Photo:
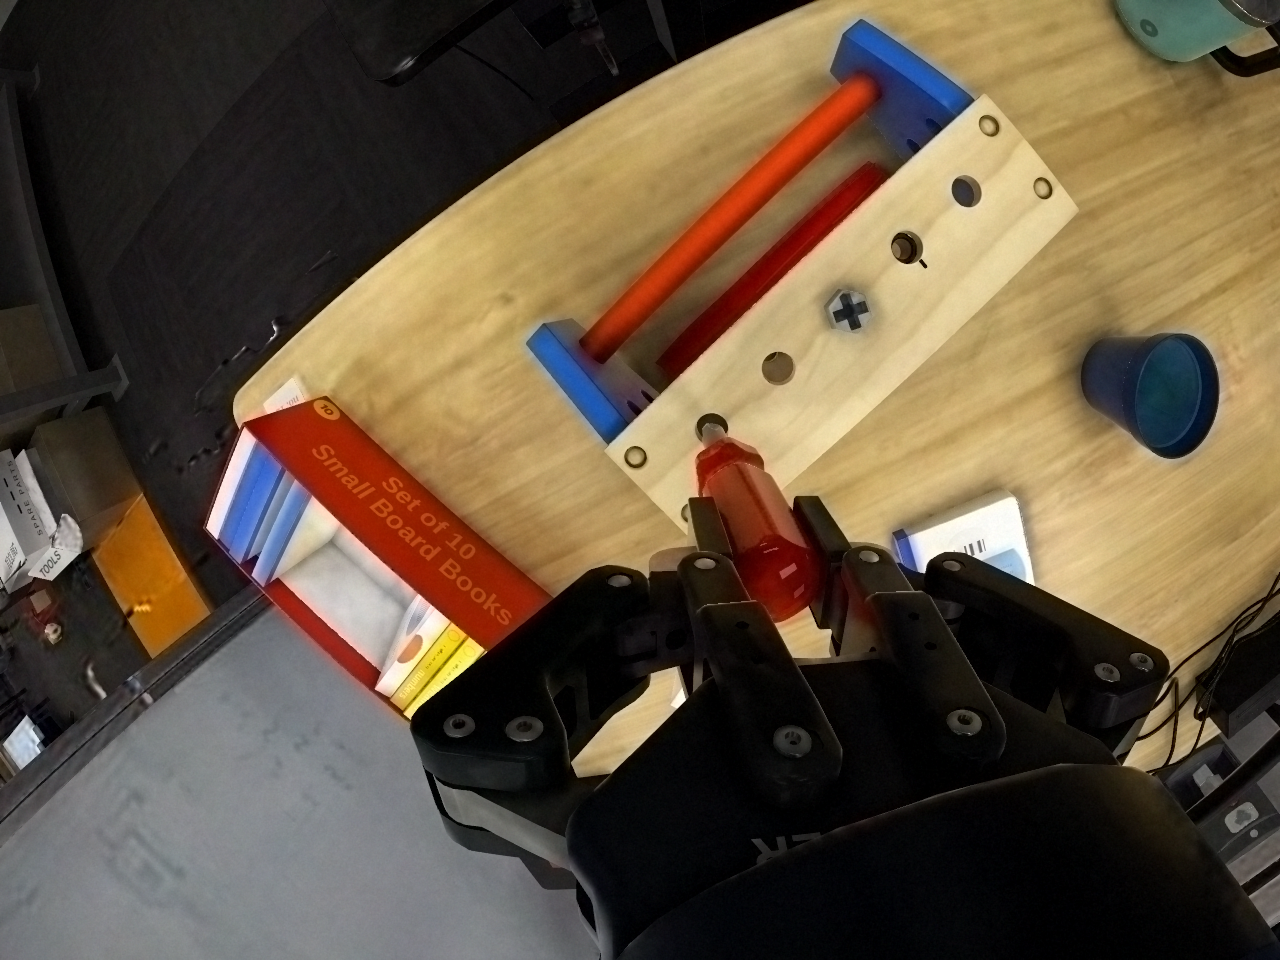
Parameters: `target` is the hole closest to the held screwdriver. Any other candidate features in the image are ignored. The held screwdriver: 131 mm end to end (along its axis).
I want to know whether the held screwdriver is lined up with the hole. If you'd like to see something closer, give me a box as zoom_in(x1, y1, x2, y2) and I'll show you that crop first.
zoom_in(660, 380, 760, 480)
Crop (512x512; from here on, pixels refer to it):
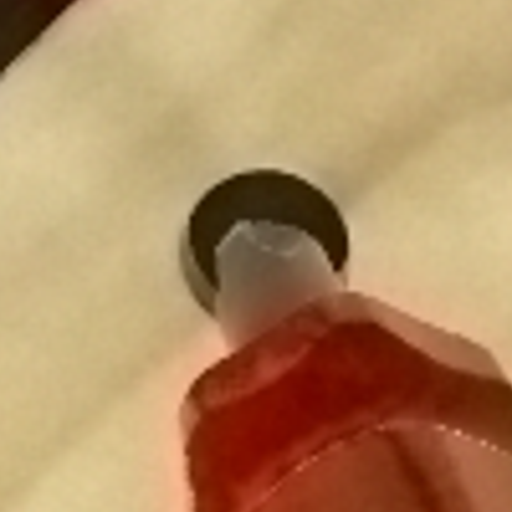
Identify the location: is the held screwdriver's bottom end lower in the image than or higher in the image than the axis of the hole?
higher
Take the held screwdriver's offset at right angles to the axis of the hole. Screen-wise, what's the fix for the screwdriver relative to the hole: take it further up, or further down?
Take it further down on the screen.
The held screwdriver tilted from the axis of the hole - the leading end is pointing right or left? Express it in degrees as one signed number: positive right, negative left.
-10
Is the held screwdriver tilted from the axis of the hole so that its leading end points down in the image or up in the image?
up
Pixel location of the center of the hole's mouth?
(265, 253)
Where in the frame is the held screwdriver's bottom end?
(251, 242)
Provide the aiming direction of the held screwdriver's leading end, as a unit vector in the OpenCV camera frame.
[-0.02, -0.37, 0.93]
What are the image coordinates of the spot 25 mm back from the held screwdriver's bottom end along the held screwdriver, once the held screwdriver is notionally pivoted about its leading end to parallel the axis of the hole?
(237, 312)
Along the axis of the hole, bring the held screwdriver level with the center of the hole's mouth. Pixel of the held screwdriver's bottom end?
(255, 223)
